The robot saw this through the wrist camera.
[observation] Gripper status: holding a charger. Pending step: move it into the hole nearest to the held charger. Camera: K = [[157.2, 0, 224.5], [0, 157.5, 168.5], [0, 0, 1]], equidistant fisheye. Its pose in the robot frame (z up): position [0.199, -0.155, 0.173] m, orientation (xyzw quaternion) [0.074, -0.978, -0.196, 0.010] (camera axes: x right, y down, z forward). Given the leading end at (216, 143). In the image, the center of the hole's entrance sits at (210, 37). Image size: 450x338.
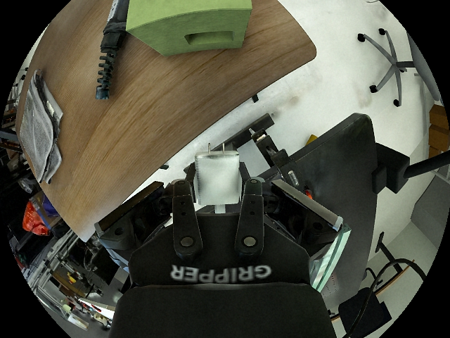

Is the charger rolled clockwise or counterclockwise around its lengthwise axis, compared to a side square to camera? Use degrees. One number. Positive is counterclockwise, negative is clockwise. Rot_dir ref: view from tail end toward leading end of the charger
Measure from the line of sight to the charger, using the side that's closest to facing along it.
1

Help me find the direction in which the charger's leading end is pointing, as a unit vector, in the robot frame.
[0.17, -0.98, -0.11]

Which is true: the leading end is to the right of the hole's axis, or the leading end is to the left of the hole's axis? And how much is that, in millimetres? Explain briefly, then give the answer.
Leading end at (216, 143), hole at (210, 37)
Gap along the axis ≈ 98.8 mm
Pushed straight in, it lands at (210, 36)
Its miss has a component of 0.2 px left
Scale that way ≈ 1.14 px/mm
Offset = 0.2 / 1.14 = 0.2 mm
=> left, 0.2 mm

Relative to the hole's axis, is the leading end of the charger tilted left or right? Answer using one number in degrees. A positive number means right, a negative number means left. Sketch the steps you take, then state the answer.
Leading end at (216, 143)
50 mm back along its center line: (218, 194)
If it were straight, that would be at (219, 191)
The difference has a component of 1.6 px left
At about 1.0 px/mm, that's 1.6 / 1.0 = 1.6 mm
Its tail end leans asin(1.6 / 50) = 2° that way, so its leading end points right
=> 2

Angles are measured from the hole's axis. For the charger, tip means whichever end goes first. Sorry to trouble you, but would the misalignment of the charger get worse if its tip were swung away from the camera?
Yes

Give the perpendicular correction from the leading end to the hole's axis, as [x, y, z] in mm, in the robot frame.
[0.1, 0.0, -3.4]

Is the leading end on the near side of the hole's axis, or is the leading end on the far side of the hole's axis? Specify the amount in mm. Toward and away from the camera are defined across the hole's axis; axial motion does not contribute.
Can't tell exactly from this view: probably between 7.0 mm to the near side and 3.0 mm to the far side. I'd look again from closer, or from another side.

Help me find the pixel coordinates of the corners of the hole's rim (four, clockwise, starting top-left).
(182, 35), (235, 30), (233, 41), (189, 45)

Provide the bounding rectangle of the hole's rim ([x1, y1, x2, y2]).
[182, 30, 235, 45]

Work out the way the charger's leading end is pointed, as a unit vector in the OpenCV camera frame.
[-0.03, -0.96, -0.28]

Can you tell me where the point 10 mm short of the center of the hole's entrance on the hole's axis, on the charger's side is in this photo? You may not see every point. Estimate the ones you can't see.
(210, 47)
